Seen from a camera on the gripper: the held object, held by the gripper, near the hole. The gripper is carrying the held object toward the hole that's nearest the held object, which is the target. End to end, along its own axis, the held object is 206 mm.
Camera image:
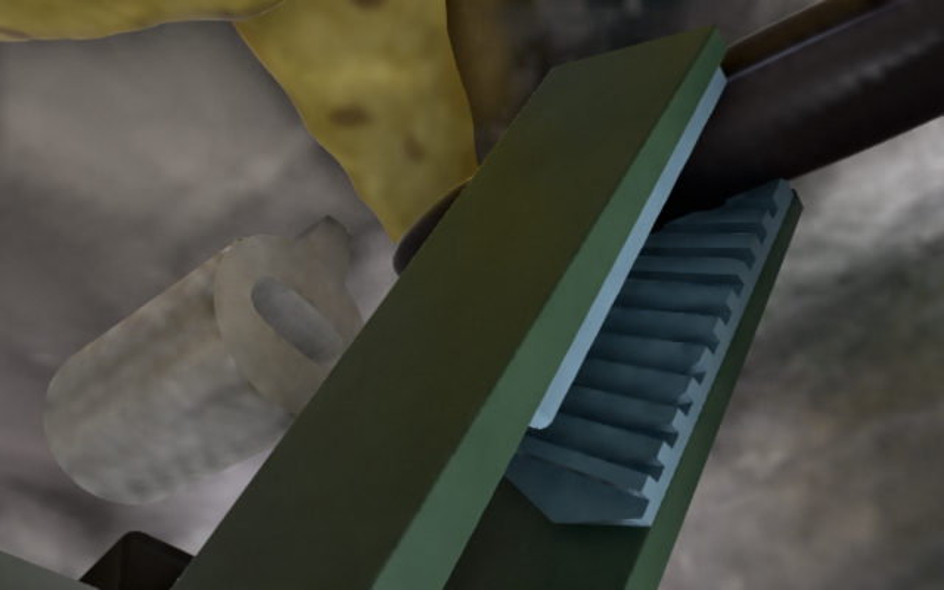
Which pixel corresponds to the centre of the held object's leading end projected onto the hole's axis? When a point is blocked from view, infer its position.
(386, 273)
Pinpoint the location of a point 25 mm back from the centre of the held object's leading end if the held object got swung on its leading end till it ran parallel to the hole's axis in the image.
(528, 205)
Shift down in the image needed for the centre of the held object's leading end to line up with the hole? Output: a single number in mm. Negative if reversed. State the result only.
-1.8
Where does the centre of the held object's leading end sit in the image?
(404, 275)
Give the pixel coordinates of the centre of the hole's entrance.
(300, 323)
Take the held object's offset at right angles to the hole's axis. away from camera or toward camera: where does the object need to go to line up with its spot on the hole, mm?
toward camera, 4.5 mm
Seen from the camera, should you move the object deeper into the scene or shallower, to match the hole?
Shallower
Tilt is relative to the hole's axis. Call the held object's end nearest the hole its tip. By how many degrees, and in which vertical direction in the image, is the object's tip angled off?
4° up
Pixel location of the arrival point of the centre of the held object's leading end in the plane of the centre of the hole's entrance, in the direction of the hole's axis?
(319, 323)
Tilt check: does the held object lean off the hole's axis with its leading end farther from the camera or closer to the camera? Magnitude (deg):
5° farther
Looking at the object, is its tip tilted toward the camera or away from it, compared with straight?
away
